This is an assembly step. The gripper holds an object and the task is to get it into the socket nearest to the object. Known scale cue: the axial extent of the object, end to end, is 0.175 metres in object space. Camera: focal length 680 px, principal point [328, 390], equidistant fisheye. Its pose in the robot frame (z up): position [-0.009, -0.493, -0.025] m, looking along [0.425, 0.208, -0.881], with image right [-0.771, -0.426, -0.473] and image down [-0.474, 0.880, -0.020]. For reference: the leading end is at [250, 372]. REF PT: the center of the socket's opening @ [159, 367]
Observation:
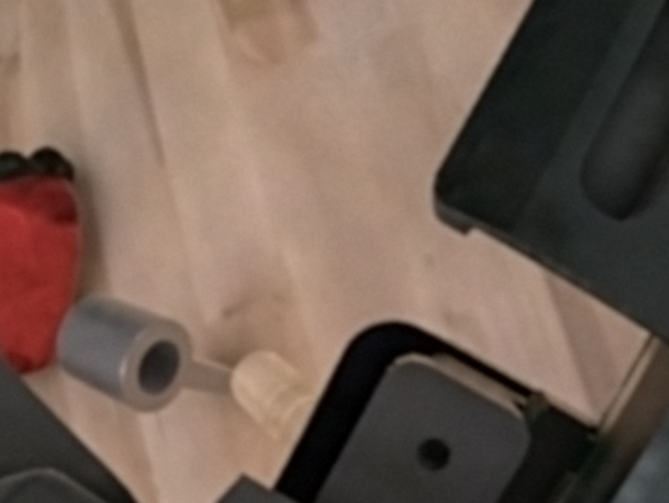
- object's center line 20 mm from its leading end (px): [292, 410]
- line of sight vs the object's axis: 47°
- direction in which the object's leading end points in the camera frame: [-0.62, -0.51, 0.60]
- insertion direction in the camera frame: [-0.83, -0.33, 0.45]
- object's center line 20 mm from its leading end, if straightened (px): [309, 396]
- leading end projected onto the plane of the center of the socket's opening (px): [173, 340]
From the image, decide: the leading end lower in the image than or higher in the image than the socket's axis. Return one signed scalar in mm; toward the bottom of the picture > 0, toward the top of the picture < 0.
-9
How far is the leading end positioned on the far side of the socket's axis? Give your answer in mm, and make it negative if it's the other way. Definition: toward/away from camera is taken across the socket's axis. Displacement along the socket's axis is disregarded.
+1
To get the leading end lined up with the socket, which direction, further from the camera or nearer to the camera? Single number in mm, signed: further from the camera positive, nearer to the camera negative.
-1
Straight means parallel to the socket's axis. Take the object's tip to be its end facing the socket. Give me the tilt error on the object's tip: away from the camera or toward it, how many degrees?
Away from the camera, 11°
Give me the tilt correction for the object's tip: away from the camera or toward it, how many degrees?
Toward the camera, 11°
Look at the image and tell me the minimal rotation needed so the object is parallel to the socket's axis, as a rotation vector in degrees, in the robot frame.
[2, -13, 12]
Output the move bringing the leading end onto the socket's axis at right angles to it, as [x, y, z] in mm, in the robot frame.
[-1.4, 8.7, 3.1]
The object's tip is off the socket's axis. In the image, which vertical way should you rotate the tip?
Down
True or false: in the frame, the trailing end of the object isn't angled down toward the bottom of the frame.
False
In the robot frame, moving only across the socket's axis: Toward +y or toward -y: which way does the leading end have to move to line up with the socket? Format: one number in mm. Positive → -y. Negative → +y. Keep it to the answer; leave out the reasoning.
-9
